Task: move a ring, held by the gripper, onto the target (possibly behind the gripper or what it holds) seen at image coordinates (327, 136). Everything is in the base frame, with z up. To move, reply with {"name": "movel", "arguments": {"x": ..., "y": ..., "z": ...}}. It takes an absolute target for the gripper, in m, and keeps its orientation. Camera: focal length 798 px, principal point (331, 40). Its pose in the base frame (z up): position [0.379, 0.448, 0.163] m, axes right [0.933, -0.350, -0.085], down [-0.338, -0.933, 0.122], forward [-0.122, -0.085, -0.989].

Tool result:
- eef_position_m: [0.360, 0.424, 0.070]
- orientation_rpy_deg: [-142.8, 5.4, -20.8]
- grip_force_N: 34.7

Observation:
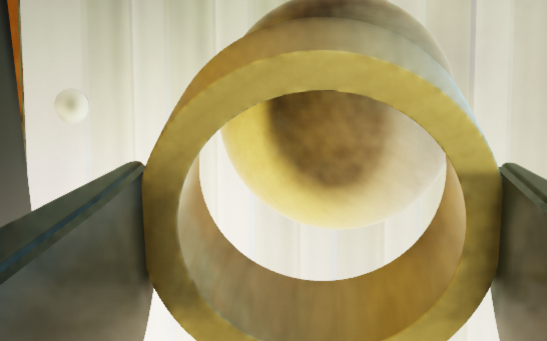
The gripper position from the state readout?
[0.360, 0.424, 0.070]

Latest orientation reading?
[-142.8, 5.4, -20.8]

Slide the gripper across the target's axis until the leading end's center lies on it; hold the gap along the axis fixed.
{"name": "movel", "arguments": {"x": 0.360, "y": 0.425, "z": 0.070}}
